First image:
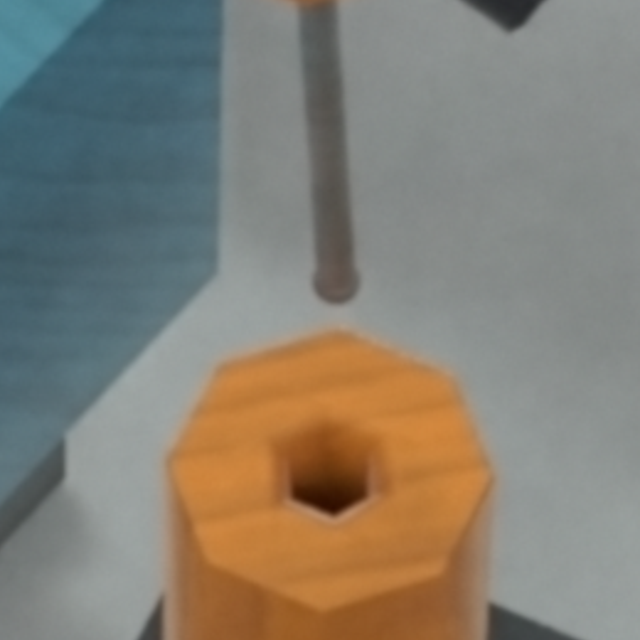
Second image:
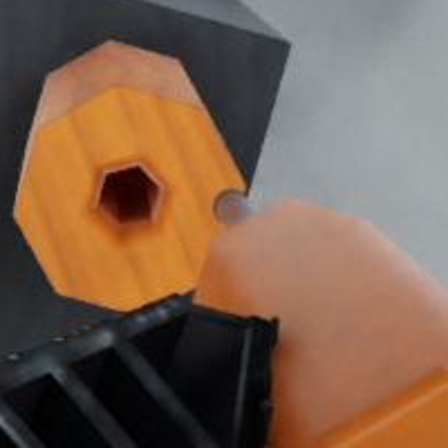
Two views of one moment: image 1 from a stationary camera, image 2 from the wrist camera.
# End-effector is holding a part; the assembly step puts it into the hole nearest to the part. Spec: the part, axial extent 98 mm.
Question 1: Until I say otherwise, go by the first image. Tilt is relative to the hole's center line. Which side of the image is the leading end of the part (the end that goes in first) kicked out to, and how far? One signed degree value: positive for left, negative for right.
-3.1°
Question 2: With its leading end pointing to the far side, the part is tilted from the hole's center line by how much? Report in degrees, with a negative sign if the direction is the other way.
-0.8
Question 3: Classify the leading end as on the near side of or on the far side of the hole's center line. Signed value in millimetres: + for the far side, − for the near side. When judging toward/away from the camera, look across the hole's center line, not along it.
9
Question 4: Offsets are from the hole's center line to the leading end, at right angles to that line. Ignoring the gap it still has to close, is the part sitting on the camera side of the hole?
No
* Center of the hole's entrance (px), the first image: [330, 466]
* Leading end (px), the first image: [337, 294]
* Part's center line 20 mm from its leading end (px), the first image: [327, 143]
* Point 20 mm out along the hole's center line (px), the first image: [335, 324]
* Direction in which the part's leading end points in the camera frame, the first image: [0.02, 0.49, 0.87]
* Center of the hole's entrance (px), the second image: [130, 200]
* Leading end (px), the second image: [229, 204]
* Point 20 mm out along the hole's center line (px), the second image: [136, 244]
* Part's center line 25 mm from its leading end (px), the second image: [258, 248]
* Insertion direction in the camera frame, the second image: [-0.04, 0.00, 1.00]
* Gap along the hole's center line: 8 mm
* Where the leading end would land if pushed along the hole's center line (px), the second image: [222, 188]
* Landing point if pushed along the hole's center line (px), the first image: [335, 353]
